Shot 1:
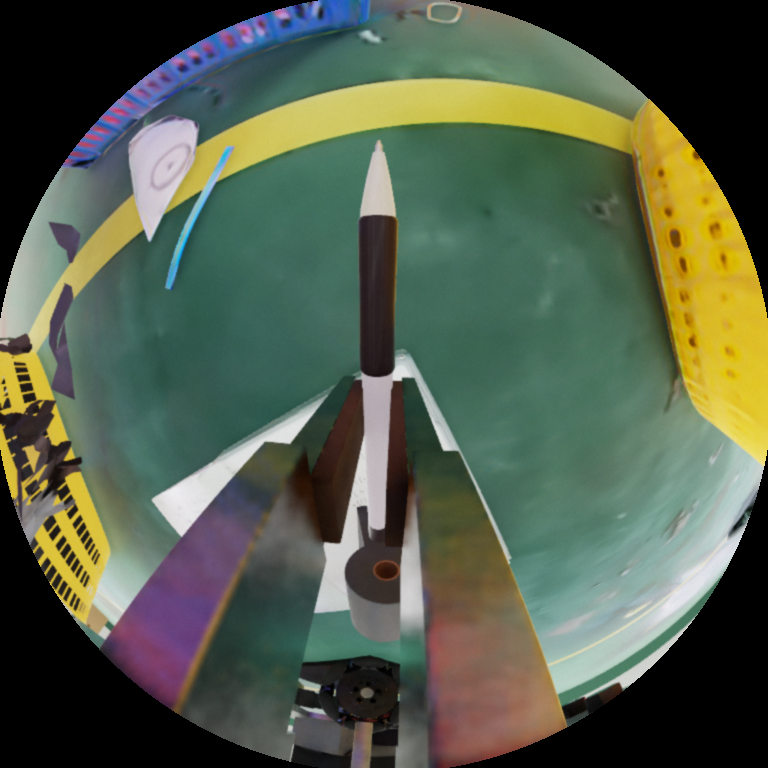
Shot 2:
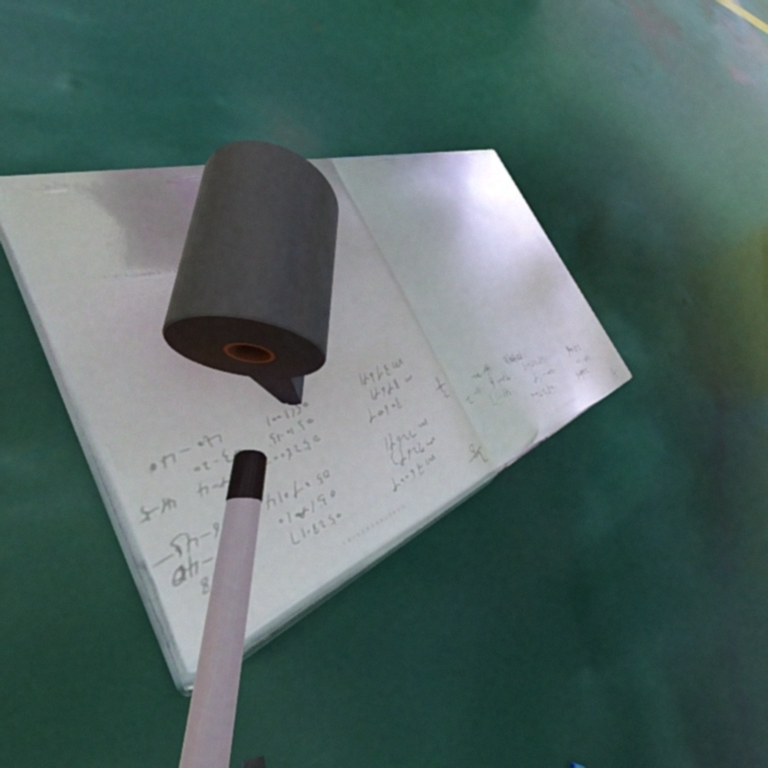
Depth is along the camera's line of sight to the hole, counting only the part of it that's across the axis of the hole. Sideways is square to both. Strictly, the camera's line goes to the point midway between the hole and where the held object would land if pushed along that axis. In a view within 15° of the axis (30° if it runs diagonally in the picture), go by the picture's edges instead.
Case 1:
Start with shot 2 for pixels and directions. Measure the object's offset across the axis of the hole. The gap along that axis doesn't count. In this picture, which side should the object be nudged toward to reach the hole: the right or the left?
It should be nudged toward the left.
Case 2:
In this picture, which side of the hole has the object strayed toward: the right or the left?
It has strayed toward the right.
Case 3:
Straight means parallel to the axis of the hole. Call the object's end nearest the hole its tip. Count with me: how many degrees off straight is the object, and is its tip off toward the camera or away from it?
13 degrees, away from the camera.
